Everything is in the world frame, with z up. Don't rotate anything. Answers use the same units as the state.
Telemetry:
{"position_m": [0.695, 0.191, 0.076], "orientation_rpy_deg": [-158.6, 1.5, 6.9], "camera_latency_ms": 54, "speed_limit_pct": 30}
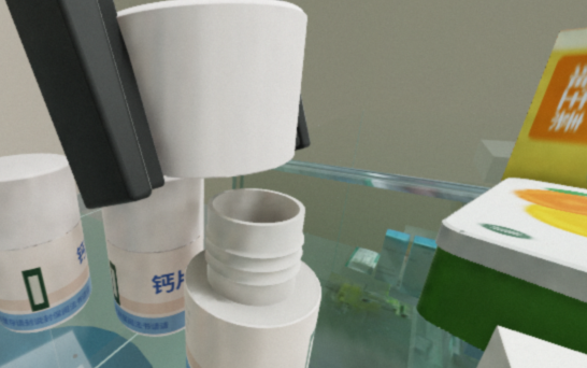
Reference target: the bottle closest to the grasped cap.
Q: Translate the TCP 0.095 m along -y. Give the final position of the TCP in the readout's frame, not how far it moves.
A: [0.695, 0.096, 0.076]
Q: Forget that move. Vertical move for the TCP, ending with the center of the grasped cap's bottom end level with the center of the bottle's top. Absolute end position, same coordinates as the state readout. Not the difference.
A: [0.695, 0.191, 0.060]
